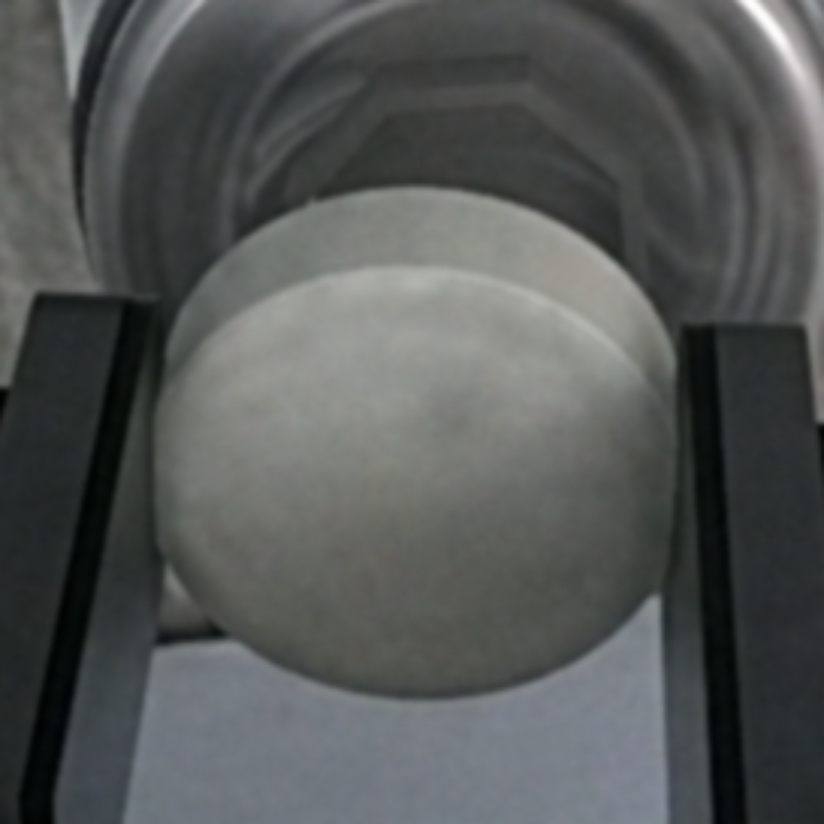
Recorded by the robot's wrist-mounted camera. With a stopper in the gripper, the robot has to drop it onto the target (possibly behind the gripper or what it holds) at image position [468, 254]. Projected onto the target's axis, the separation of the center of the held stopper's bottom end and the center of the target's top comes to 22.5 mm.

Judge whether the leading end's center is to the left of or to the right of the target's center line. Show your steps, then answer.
Leading end at [421, 407], target at [468, 254]
Gap along the axis ≈ 22.5 mm
Pushed straight on, it lands at [430, 253]
Its miss has a component of 38.0 px to the left
Scale that way ≈ 15.38 px/mm
Offset = 38.0 / 15.38 = 2.5 mm
Answer: Left

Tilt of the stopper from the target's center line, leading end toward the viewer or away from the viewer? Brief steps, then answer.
Leading end at [421, 407]
10 mm back along its center line: [411, 519]
If it were straight, that would be at [416, 488]
The difference has a component of 32.7 px away from the viewer
At about 16.51 px/mm, that's 32.7 / 16.51 = 2.0 mm
Its rear end leans asin(2.0 / 10) = 12° that way, so its leading end points toward the viewer
Answer: Toward
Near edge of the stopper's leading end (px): [429, 188]
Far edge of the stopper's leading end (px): [413, 610]
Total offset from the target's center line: 2.5 mm
